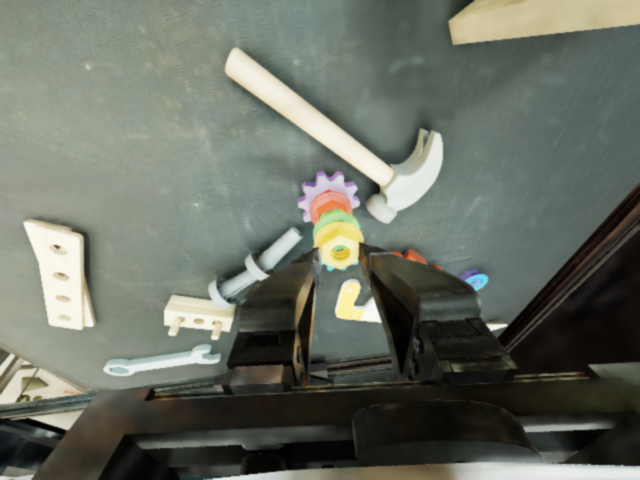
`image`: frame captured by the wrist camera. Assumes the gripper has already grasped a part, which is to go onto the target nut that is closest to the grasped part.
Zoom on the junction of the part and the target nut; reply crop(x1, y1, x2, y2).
crop(290, 180, 390, 280)
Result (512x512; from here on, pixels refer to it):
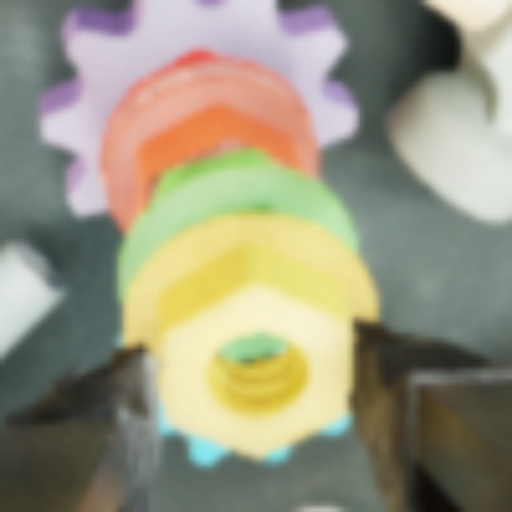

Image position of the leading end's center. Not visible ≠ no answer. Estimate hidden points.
(249, 322)

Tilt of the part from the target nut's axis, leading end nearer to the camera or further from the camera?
Further

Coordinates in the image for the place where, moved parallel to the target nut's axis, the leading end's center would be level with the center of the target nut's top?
(236, 275)

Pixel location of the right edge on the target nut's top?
(358, 240)

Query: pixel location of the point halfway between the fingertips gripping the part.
(253, 351)

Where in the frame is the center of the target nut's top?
(239, 272)

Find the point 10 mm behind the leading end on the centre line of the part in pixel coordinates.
(255, 365)

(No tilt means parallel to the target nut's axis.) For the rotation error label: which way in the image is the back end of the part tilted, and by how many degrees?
Left, 4°

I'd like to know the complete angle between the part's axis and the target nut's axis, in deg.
8°
